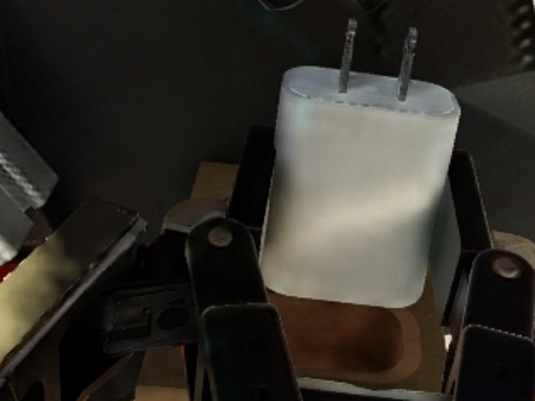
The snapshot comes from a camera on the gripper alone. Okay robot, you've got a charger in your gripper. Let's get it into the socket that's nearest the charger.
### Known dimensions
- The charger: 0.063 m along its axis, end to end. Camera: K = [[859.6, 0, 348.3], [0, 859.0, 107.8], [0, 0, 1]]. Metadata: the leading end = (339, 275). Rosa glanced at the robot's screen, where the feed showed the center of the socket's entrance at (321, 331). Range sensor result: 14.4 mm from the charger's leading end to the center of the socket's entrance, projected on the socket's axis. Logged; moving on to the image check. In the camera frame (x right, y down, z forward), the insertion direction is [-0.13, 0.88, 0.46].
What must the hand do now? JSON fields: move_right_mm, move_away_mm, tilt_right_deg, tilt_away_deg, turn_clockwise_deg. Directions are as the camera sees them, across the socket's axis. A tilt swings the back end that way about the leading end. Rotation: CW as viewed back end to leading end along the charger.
{"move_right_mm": -2.3, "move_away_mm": -3.9, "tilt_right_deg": -1, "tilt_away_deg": -7, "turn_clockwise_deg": 0}
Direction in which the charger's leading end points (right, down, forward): [-0.15, 0.92, 0.36]
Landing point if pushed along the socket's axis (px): (332, 321)
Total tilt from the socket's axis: 7 degrees
